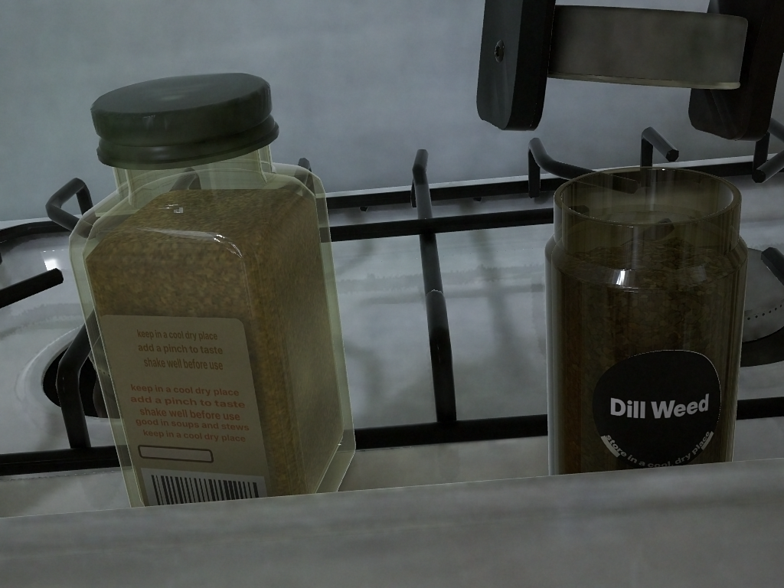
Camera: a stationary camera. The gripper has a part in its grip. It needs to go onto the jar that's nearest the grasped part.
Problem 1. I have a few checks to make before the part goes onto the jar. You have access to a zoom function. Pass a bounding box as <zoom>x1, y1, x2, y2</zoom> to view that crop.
<zoom>334, 0, 784, 450</zoom>
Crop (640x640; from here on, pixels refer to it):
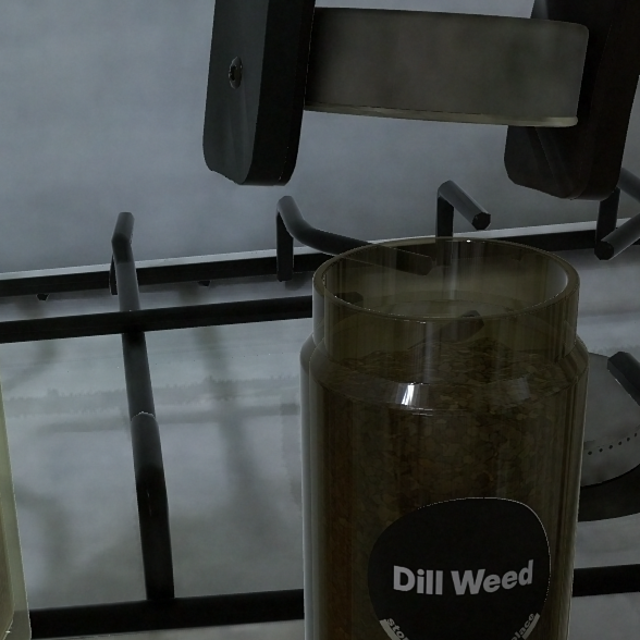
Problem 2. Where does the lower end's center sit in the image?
(413, 113)
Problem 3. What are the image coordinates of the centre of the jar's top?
(442, 275)
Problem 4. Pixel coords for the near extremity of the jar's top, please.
(443, 321)
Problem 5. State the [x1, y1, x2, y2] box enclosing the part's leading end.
[257, 102, 577, 127]
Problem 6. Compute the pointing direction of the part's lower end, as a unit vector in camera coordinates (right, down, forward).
[-0.06, 0.96, 0.27]
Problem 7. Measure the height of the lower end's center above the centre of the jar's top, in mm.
24
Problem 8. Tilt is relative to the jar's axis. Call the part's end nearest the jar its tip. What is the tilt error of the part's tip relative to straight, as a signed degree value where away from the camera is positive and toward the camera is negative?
-11°
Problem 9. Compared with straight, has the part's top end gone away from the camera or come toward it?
Away
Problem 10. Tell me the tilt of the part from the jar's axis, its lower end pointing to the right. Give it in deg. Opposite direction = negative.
-6
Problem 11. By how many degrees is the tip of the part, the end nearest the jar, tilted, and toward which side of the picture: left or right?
6° to the left
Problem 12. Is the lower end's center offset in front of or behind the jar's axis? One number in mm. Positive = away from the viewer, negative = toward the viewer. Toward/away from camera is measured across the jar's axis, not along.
1
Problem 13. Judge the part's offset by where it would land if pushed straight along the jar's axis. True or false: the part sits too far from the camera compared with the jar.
True
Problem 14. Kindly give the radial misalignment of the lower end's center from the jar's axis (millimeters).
5
